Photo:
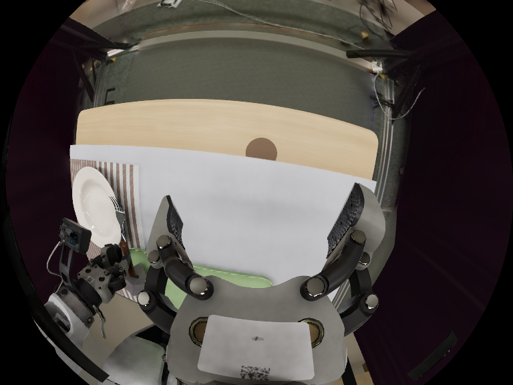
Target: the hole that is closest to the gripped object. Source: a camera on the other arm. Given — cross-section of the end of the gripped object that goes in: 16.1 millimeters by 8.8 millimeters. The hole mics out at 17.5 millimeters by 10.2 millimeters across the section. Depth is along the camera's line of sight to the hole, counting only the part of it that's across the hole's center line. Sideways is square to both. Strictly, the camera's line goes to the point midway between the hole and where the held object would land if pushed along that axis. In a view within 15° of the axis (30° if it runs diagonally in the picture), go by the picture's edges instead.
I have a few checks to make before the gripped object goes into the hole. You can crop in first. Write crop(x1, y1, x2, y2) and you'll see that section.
crop(90, 220, 190, 320)
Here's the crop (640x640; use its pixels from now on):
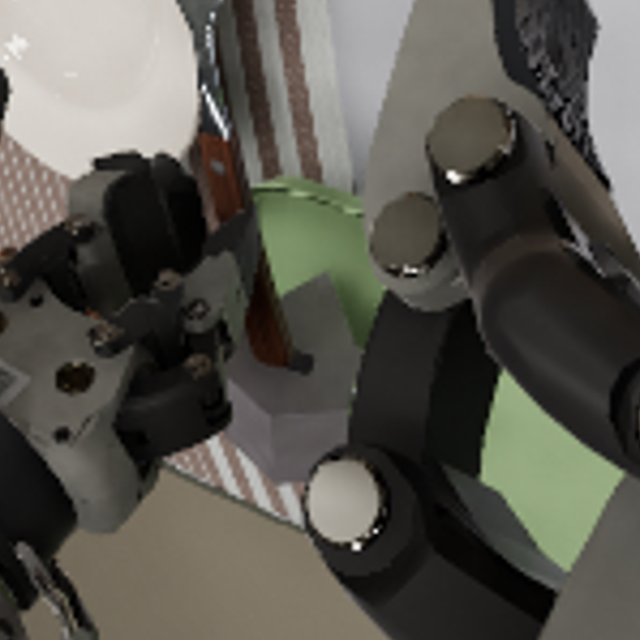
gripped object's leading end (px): (276, 360)
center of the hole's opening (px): (291, 359)
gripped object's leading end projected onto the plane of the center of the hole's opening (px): (276, 367)
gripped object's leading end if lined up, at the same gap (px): (291, 352)
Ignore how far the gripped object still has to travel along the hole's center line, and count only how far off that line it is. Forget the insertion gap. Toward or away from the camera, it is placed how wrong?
Too much toward the camera
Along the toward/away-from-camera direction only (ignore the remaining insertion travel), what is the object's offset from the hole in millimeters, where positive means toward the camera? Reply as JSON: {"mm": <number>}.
{"mm": 4.5}
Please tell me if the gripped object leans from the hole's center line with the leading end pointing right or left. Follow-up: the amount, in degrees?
11° right
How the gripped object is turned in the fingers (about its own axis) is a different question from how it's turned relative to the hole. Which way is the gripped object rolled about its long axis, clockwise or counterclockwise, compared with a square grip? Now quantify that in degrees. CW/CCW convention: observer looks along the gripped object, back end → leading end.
Can't tell exactly from this view: probably between 9° clockwise and 23° counterclockwise. A closer look or another angle would help.
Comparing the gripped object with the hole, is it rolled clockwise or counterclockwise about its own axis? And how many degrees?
Unclear from this view: probably between 11° clockwise and 21° counterclockwise. A closer look or another angle would help.
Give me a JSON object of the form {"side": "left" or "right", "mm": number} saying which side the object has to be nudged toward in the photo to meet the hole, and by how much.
{"side": "right", "mm": 6.1}
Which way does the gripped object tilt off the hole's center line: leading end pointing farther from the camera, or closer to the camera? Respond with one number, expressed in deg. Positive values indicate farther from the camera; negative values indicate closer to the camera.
-8
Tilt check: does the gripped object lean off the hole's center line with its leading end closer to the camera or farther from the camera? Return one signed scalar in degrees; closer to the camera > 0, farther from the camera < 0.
8
